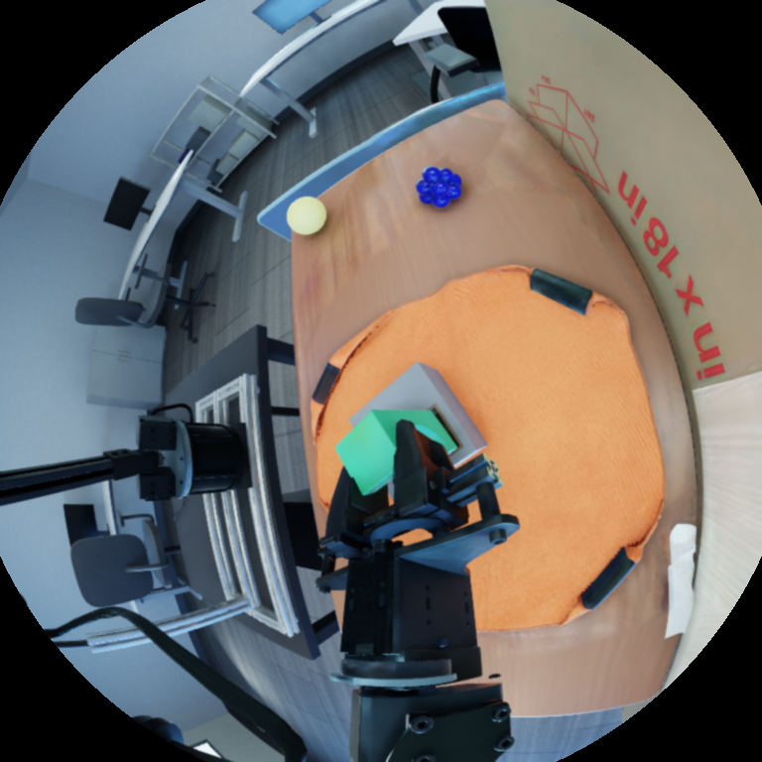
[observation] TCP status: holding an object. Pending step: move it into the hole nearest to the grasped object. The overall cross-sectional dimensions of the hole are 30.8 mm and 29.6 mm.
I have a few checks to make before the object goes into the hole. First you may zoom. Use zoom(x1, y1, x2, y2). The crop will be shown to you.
zoom(320, 350, 490, 520)
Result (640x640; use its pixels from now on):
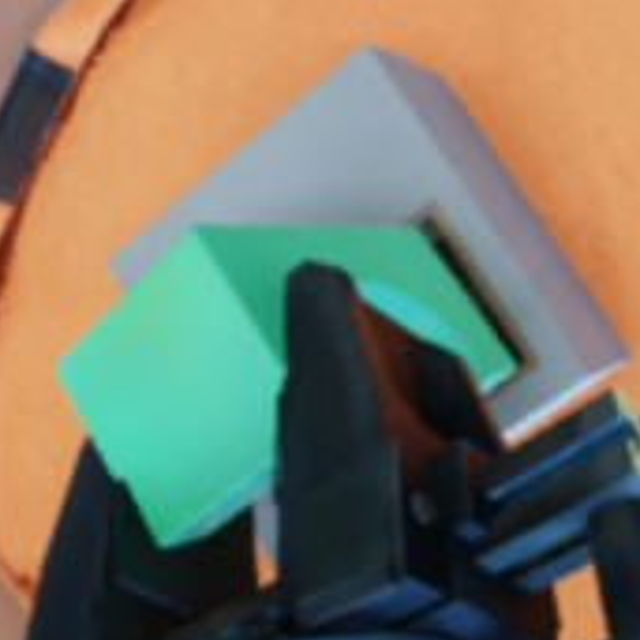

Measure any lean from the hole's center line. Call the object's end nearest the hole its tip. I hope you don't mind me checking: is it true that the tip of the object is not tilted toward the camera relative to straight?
No

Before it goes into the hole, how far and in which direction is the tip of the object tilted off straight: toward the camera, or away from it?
5.1° toward the camera

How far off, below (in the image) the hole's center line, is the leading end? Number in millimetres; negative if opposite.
1.9

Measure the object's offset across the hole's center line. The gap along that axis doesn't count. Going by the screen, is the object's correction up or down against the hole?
The correction is up on the screen.

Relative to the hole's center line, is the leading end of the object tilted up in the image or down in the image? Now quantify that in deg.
0.8° up

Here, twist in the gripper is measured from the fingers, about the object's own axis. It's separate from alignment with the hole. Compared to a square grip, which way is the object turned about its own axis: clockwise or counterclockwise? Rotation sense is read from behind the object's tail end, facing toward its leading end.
Counterclockwise

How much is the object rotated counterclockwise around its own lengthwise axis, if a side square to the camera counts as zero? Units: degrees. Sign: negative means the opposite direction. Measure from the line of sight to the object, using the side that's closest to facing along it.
25.7

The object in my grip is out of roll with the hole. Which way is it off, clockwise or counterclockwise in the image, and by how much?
Counterclockwise, by 3.8°.

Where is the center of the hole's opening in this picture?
[406, 337]

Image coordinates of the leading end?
[402, 350]

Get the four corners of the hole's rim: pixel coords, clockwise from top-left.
[296, 315], [431, 214], [526, 361], [381, 457]

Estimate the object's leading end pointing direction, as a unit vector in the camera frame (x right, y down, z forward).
[0.59, 0.09, 0.80]

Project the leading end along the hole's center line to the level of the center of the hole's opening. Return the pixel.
[411, 348]

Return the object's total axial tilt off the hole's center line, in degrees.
5.2
